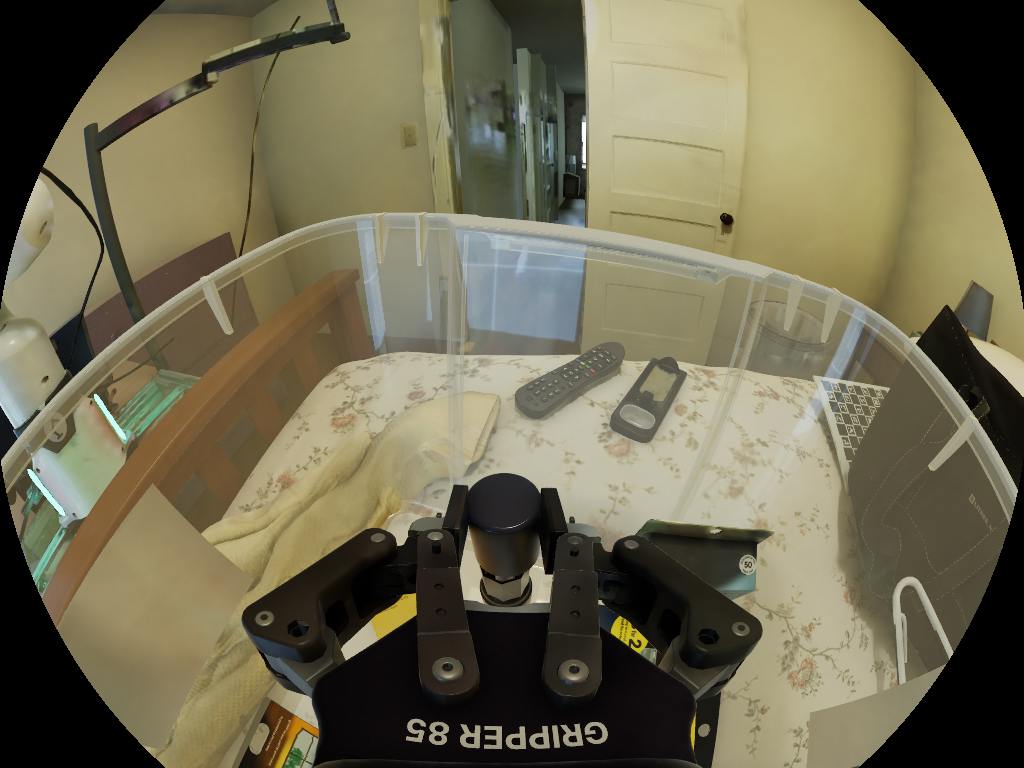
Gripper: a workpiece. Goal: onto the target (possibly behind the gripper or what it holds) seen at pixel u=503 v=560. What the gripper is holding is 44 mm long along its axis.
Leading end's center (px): (507, 548)
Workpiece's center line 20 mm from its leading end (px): (505, 528)
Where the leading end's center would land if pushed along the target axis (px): (507, 557)
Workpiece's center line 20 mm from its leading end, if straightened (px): (505, 530)

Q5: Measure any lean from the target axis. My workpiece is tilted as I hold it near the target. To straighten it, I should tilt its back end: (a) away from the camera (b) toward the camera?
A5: b

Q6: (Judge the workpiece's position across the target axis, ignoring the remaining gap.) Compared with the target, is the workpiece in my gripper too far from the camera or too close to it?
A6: It's too far from the camera.

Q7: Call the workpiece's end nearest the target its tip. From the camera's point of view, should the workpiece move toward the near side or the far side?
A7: Toward the near side.

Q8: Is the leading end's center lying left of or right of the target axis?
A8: Right

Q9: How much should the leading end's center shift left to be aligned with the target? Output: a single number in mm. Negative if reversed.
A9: +2.3
